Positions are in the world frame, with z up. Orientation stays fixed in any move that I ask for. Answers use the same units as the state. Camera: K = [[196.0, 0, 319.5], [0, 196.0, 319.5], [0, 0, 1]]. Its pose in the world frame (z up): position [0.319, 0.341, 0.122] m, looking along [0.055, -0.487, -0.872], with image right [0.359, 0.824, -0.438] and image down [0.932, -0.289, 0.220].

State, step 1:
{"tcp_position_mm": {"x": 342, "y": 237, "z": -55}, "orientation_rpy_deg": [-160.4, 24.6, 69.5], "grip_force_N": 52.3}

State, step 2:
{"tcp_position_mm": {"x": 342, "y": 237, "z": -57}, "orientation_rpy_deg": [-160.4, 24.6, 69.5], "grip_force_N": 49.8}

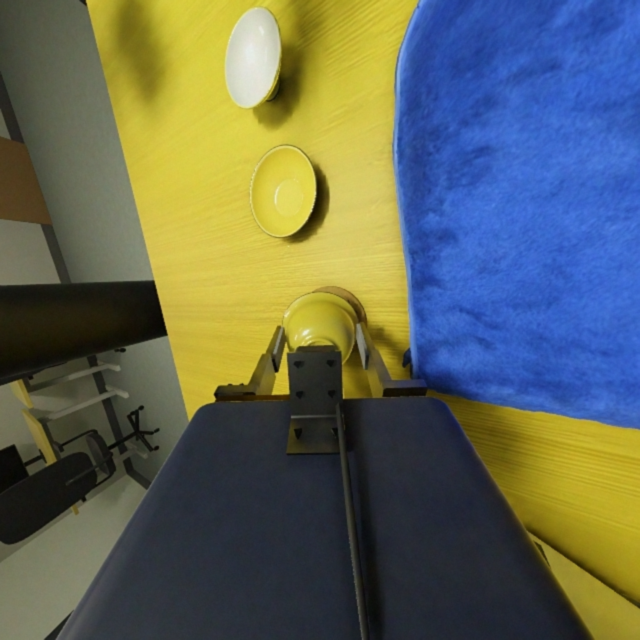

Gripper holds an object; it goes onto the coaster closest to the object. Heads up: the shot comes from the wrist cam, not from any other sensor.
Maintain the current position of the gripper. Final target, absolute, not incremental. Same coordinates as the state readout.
{"x": 342, "y": 237, "z": -57}
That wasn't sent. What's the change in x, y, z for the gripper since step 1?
{"x": 0, "y": 0, "z": -2}
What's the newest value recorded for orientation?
[-160.4, 24.6, 69.5]
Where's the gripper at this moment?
{"x": 342, "y": 237, "z": -57}
